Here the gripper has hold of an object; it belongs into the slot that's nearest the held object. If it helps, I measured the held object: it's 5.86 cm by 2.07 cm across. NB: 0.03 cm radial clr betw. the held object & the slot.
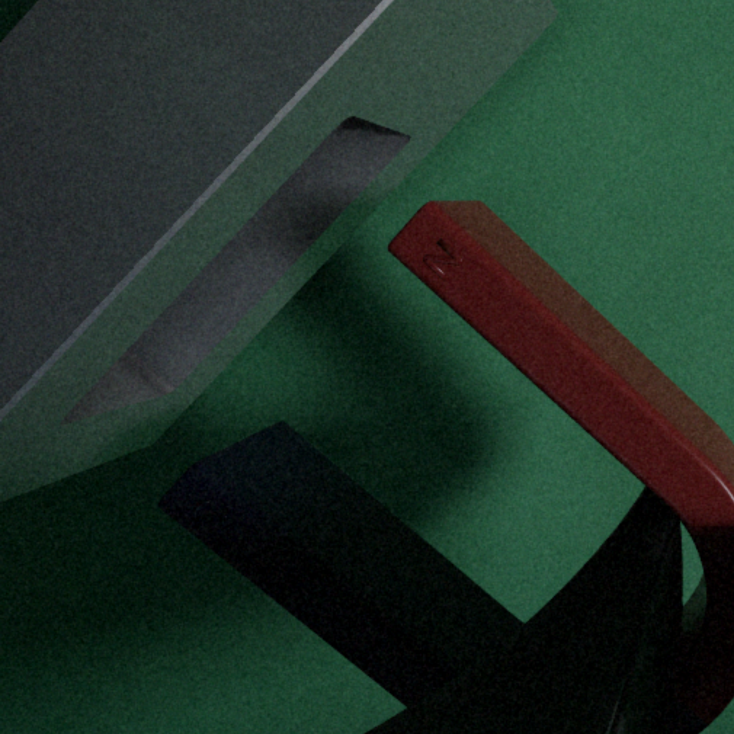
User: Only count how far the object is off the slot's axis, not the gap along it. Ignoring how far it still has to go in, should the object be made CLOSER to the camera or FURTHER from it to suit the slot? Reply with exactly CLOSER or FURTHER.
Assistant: FURTHER

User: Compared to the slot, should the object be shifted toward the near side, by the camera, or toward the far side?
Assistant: Toward the far side, 4.0 mm.
